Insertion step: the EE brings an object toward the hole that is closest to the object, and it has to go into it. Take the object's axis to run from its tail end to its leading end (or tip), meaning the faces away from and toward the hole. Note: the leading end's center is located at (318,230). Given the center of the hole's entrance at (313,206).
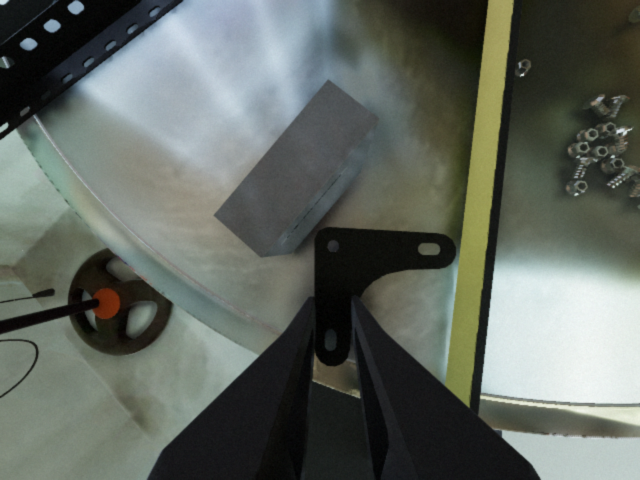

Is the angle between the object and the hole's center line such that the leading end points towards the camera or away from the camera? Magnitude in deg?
Towards, 1 degree

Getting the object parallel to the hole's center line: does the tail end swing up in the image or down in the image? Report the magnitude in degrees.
Up, 6 degrees

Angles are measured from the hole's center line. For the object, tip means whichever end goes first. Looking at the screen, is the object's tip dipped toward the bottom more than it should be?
No

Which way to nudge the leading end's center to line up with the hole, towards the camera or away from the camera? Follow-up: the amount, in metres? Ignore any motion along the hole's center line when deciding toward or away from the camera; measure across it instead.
Hard to tell from this view: probably between 0.006 m towards and 0.005 m away. A closer look or another angle would help.

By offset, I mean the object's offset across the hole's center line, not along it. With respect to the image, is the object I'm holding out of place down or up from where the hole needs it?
down

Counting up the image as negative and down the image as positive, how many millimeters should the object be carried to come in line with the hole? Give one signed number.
-9 mm
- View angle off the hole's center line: 78 degrees
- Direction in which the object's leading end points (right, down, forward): [-0.68, -0.73, 0.05]
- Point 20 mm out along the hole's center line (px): (341,229)
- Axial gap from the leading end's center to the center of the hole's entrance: 0.011 m
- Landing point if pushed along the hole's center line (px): (303,217)
